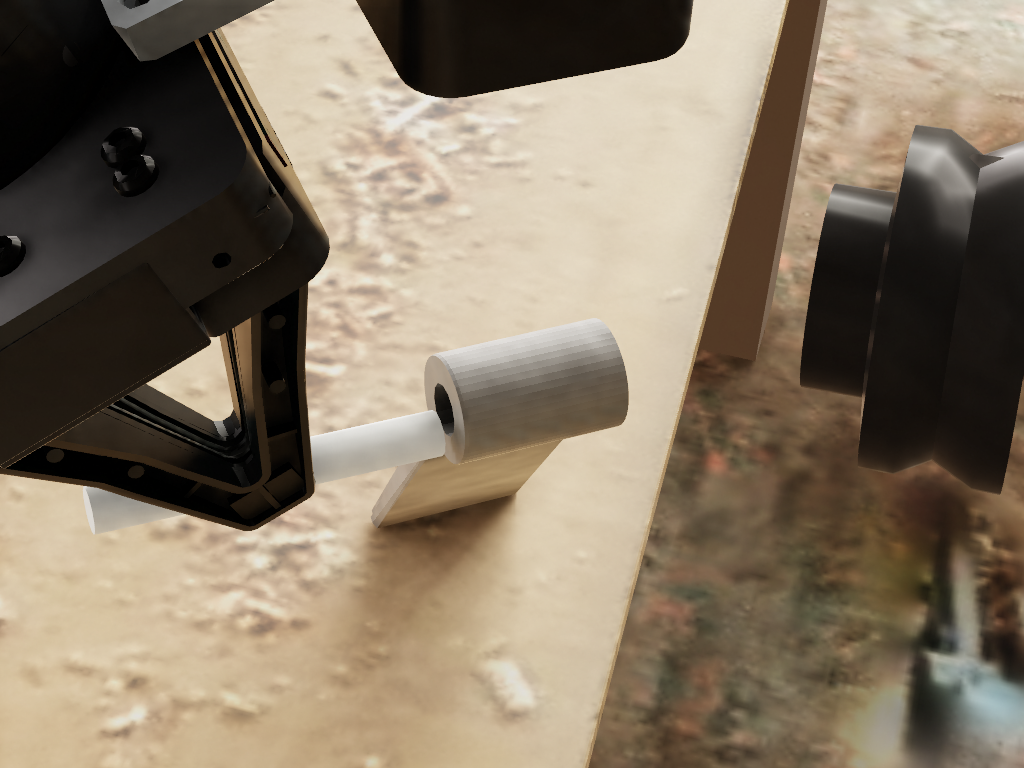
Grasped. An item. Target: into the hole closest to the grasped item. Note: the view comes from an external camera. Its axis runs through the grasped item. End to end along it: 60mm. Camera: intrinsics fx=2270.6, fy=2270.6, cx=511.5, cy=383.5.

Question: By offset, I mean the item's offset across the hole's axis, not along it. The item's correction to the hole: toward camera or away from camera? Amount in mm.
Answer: Away from camera, 2.1 mm.

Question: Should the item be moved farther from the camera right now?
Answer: Yes

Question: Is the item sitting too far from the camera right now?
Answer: No

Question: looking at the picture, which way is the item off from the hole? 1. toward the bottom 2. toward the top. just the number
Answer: 1
